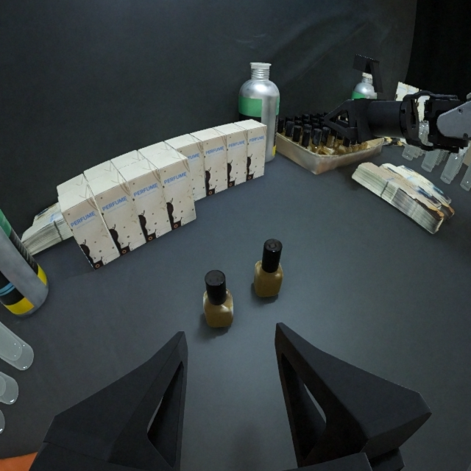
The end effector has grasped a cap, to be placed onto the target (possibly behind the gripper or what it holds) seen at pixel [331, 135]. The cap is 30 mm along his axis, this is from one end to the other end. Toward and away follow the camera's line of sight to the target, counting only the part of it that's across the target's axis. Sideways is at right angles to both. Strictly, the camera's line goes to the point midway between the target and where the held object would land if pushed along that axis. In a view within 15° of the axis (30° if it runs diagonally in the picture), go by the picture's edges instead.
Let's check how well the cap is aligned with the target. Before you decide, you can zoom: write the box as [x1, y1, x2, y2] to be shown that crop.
[270, 80, 370, 180]
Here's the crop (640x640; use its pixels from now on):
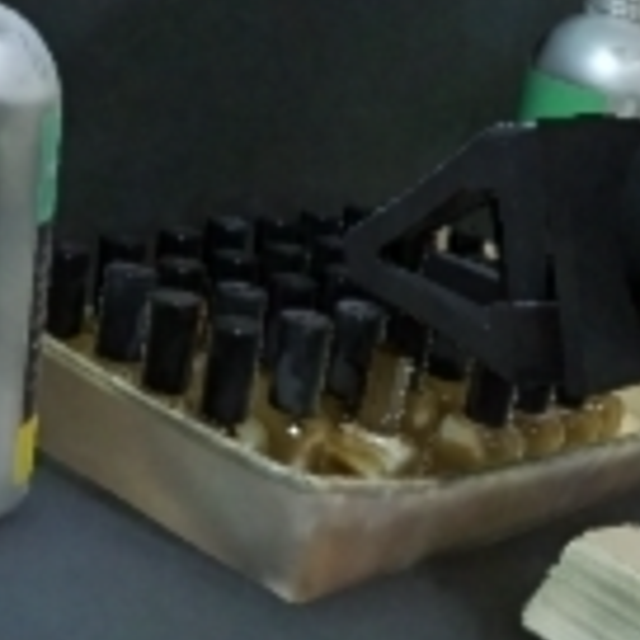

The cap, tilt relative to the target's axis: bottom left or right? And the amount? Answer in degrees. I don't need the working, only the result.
Left, 1°

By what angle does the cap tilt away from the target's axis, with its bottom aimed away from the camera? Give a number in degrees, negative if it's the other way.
1

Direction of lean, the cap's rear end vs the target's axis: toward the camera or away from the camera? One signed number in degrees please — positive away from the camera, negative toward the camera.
-1

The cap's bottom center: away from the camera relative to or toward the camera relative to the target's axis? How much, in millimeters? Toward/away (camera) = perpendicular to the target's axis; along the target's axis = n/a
Hard to tell from this view: somewhere between 10.0 mm toward and 9.0 mm away. A closer look or another angle would help.

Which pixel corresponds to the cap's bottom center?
(388,303)

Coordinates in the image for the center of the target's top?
(393,351)

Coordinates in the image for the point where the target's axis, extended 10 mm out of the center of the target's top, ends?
(399,320)

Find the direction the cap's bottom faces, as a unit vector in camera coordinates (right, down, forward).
[0.00, 0.69, 0.72]

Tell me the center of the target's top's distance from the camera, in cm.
47.1 cm

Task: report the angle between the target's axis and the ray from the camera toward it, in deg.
72°

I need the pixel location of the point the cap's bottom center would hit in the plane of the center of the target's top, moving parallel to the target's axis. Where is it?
(380,346)
